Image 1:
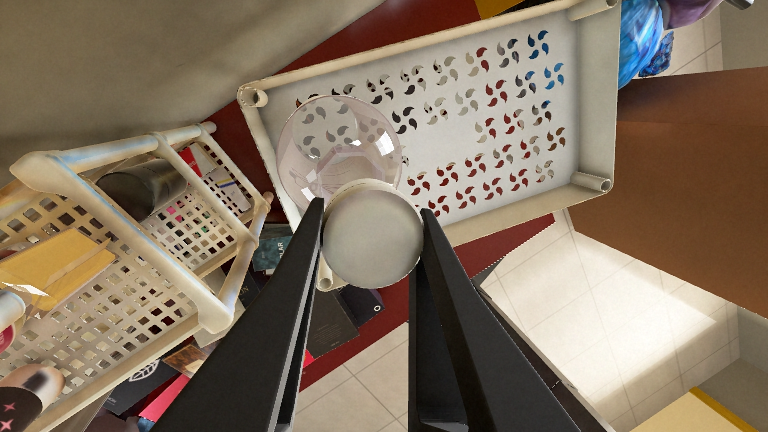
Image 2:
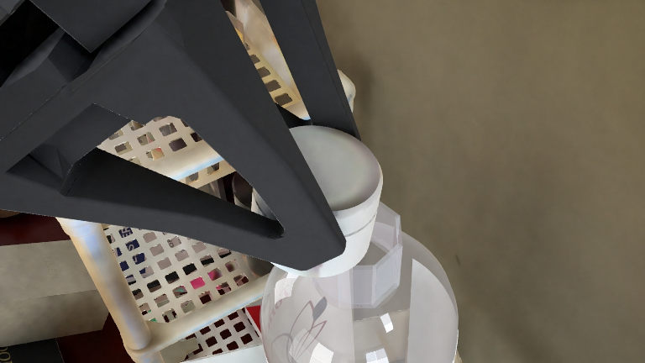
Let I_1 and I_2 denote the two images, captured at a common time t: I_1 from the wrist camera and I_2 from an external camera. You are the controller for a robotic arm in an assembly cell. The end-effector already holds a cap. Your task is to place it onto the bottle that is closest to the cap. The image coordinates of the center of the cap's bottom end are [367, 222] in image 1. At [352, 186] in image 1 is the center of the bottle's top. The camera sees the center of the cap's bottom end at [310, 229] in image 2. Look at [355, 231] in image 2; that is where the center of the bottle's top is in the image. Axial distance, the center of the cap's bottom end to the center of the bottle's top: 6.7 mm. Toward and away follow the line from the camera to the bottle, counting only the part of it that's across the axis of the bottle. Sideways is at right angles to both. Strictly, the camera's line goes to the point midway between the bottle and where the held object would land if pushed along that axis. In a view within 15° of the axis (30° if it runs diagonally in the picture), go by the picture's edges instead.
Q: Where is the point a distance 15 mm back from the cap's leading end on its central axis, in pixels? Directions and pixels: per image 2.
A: [318, 190]
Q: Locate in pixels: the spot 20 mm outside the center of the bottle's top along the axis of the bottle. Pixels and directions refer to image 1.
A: [361, 201]
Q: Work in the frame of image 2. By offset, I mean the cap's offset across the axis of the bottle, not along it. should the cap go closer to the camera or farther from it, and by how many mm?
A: farther from the camera, 4 mm
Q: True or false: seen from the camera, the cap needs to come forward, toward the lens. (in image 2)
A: False
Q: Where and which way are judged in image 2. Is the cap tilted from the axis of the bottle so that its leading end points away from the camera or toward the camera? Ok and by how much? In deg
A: Toward, 5°
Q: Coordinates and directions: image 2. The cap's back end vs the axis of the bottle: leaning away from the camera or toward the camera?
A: Away
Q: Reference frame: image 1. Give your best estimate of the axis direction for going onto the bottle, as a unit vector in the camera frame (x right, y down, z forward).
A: [-0.23, -0.33, 0.92]
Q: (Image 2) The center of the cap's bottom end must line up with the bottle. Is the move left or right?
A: Right
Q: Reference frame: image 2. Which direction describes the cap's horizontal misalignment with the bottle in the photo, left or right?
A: Left
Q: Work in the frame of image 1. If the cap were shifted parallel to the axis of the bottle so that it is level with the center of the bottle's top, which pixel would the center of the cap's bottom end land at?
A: [364, 216]
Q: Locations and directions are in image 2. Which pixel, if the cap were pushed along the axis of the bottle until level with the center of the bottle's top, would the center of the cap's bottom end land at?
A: [311, 243]
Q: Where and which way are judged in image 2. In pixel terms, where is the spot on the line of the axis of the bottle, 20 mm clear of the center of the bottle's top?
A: [356, 185]
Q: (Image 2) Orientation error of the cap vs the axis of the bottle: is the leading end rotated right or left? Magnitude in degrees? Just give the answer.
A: Left, 9°
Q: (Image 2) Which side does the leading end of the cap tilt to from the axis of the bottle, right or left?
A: Left
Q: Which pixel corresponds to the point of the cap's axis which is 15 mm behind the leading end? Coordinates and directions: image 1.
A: [370, 231]
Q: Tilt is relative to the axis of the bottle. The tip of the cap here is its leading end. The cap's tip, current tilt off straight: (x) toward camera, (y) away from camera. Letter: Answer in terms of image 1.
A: y
